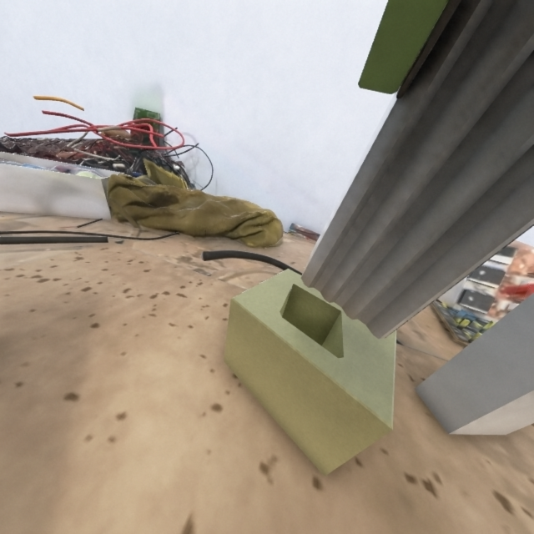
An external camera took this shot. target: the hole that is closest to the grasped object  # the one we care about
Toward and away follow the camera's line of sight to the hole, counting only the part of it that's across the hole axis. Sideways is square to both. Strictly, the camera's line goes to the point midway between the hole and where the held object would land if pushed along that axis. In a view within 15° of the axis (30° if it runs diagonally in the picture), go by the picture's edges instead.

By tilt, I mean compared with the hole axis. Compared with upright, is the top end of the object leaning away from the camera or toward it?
toward

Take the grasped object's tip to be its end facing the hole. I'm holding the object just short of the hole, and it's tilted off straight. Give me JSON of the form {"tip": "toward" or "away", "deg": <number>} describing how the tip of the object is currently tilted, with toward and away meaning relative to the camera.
{"tip": "away", "deg": 4}

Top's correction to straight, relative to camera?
4° away from the camera.

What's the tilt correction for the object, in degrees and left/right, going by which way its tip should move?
8° right

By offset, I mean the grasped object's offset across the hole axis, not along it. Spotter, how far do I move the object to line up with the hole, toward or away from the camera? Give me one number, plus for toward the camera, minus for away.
-5.8 mm

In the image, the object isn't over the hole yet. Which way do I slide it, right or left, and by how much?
Left, 4.5 mm
